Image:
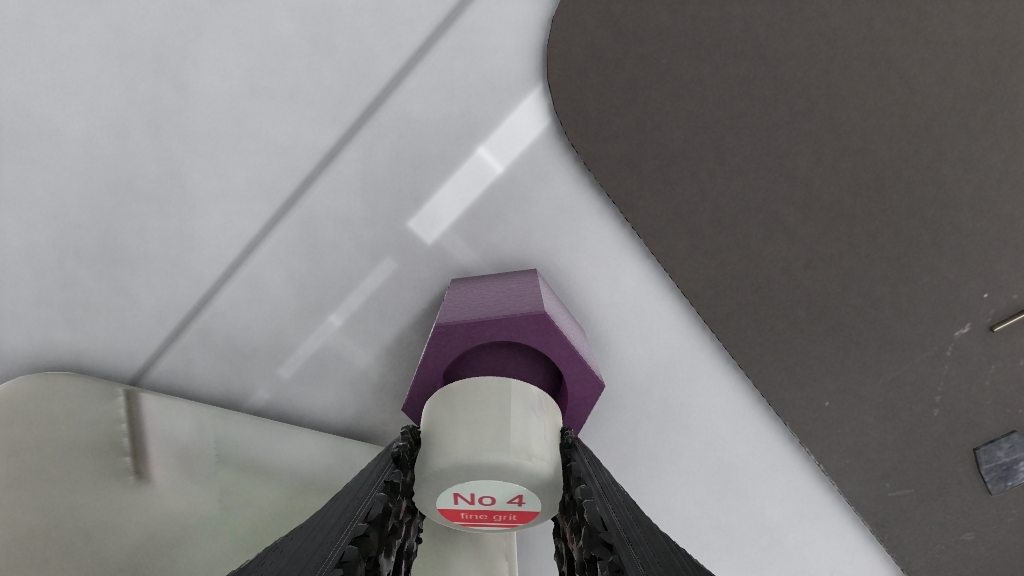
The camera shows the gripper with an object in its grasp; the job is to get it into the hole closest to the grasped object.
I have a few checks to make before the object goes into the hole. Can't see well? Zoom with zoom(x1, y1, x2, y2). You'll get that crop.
zoom(370, 280, 650, 560)
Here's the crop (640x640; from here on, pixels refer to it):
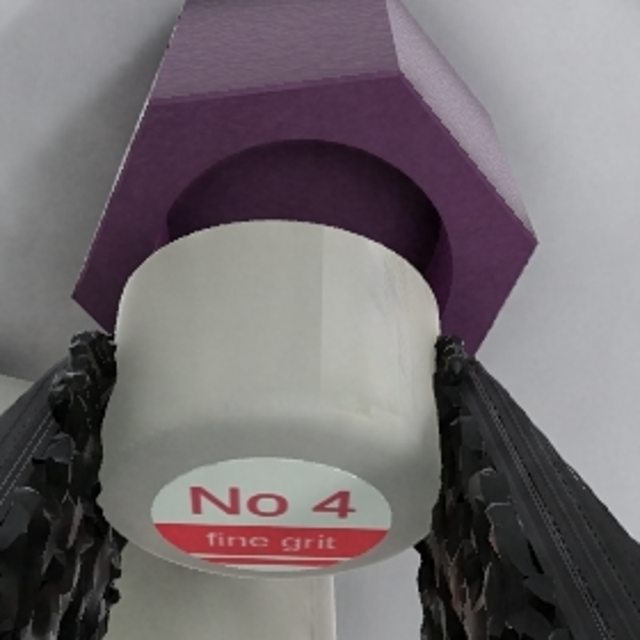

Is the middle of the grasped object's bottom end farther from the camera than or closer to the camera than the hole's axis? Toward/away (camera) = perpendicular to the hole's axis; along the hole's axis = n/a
Closer

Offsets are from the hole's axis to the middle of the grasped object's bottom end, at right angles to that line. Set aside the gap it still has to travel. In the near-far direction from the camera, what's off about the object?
It's too near the camera.

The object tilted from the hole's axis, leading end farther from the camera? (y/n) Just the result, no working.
No

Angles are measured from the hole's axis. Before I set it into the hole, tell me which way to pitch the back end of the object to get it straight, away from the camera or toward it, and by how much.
Toward the camera by 20°
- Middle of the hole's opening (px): (303, 274)
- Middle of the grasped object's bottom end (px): (279, 321)
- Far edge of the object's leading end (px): (278, 405)
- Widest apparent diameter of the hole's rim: 299 px
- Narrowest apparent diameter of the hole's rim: 256 px
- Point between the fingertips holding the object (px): (275, 392)
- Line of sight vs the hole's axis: 34°

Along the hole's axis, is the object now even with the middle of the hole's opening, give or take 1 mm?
No
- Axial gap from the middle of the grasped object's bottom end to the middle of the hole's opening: 12.1 mm
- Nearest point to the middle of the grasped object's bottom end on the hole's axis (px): (302, 345)
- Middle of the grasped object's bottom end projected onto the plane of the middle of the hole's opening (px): (283, 251)
